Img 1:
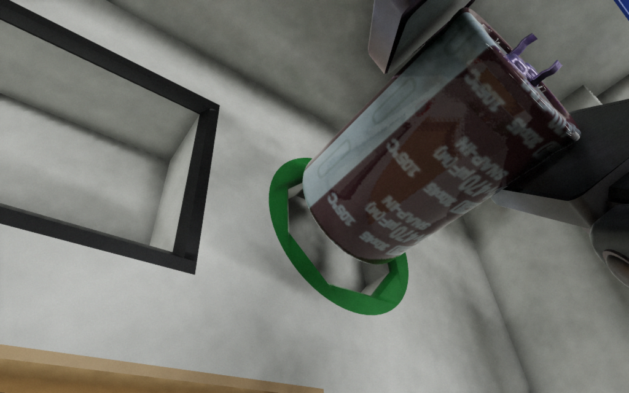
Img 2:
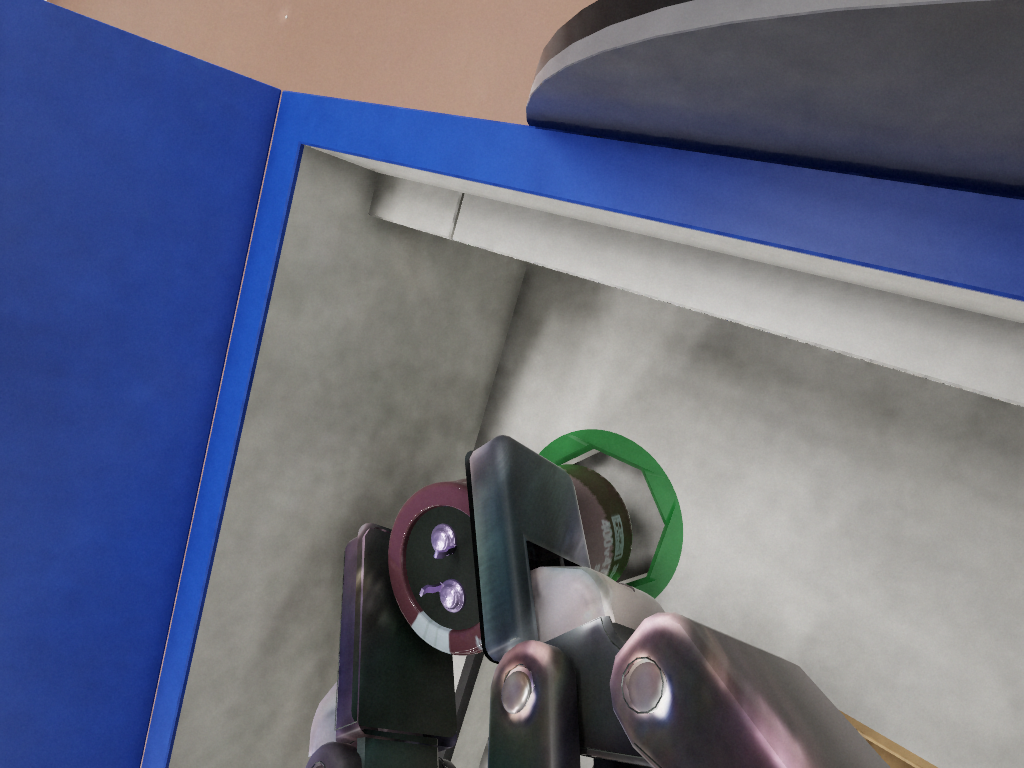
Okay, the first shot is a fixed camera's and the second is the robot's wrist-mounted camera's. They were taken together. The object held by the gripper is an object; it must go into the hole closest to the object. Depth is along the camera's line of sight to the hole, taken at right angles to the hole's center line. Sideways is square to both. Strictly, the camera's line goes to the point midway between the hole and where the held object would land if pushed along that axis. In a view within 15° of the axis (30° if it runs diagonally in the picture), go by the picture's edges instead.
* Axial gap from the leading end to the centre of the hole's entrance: 4.9 mm
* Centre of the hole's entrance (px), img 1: (344, 228)
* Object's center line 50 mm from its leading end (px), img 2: (430, 573)
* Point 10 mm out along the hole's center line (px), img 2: (573, 528)
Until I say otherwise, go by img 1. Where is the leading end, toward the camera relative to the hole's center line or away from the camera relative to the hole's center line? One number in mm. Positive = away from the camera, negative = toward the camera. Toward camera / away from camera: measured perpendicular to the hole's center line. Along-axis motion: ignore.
-0.1
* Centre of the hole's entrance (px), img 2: (594, 520)
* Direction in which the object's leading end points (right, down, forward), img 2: [0.58, 0.03, 0.81]
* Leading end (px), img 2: (575, 528)
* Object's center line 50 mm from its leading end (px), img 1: (545, 51)
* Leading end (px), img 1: (350, 210)
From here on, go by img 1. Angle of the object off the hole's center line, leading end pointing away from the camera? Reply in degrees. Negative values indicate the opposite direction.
-1
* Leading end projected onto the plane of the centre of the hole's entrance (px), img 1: (337, 220)
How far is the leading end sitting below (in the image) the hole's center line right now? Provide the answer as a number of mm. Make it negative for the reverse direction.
-2.6
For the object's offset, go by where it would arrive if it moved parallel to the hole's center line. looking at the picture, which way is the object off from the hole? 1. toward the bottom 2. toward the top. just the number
2
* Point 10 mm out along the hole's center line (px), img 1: (372, 207)
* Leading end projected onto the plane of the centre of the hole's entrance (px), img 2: (585, 525)
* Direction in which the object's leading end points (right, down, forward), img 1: [-0.60, 0.55, 0.57]
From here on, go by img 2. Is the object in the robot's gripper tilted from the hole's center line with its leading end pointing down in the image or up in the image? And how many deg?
Down, 1°
